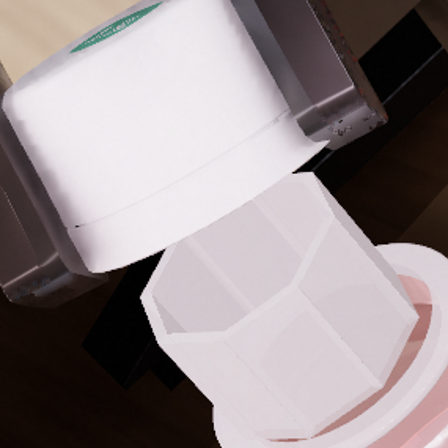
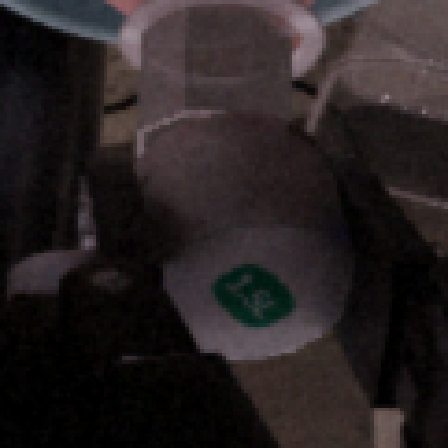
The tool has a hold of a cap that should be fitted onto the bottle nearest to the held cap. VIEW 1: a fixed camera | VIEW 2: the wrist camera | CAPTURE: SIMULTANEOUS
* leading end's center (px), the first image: (213, 199)
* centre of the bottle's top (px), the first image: (235, 258)
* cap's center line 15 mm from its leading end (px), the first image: (145, 81)
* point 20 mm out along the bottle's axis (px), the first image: (132, 140)
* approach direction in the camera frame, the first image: [0.62, 0.59, 0.51]
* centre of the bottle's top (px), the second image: (212, 147)
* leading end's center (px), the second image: (227, 189)
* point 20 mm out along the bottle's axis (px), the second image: (211, 267)
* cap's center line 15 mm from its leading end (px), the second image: (244, 259)
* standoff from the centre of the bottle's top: 7 mm
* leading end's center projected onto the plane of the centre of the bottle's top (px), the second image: (227, 146)
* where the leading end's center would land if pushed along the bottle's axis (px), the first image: (250, 242)
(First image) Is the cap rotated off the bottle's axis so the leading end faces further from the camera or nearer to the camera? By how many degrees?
nearer, 22°
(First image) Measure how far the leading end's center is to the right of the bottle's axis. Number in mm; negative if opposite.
2
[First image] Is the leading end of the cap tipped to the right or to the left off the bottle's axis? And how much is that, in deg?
left, 11°
